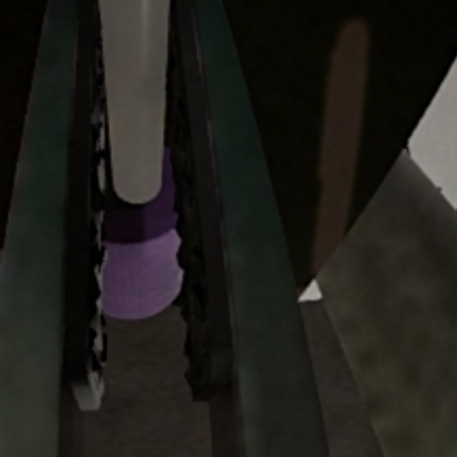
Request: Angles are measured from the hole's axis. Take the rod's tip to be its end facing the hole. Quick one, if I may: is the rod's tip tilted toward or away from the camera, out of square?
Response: Away
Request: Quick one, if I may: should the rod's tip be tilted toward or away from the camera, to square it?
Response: Toward
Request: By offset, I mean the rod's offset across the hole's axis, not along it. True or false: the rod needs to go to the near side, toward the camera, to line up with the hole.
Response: False
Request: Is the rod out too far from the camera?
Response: No
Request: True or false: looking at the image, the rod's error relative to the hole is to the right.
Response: True
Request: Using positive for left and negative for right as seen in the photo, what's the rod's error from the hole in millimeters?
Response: -2 mm
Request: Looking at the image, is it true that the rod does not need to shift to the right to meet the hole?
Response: Yes
